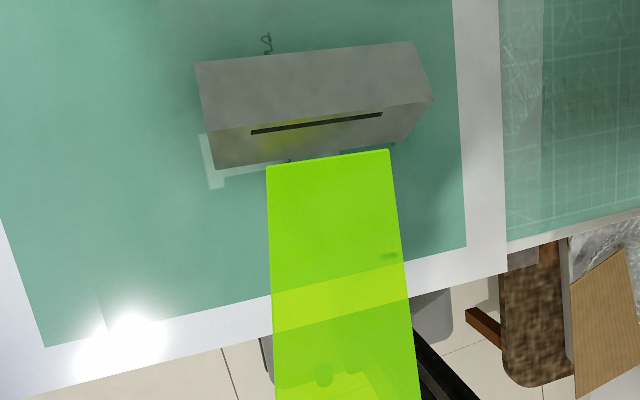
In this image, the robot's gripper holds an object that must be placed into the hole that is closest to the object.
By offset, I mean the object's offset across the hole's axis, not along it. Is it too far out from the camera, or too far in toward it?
Too far out from the camera, 15.3 mm.
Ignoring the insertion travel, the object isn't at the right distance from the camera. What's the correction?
Bring it closer to the camera.
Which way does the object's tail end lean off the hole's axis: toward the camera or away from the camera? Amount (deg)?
Away, 1 deg
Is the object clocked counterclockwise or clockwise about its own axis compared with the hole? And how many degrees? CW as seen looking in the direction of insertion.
Counterclockwise, 21 deg
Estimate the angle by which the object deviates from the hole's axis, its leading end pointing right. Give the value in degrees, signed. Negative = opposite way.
10
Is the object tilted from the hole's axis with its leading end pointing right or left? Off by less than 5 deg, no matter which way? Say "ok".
Right
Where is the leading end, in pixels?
[326, 158]
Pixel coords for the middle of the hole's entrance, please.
[319, 122]
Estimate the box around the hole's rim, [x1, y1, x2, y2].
[250, 111, 383, 135]
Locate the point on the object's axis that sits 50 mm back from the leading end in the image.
[336, 286]
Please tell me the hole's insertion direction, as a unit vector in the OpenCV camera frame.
[-0.24, -0.93, 0.29]
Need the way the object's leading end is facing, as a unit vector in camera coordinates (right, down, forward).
[-0.07, -0.96, 0.26]
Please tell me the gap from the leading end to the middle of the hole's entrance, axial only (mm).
7.9 mm
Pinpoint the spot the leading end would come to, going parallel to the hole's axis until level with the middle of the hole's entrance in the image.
[321, 140]
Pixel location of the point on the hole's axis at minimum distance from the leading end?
[324, 142]
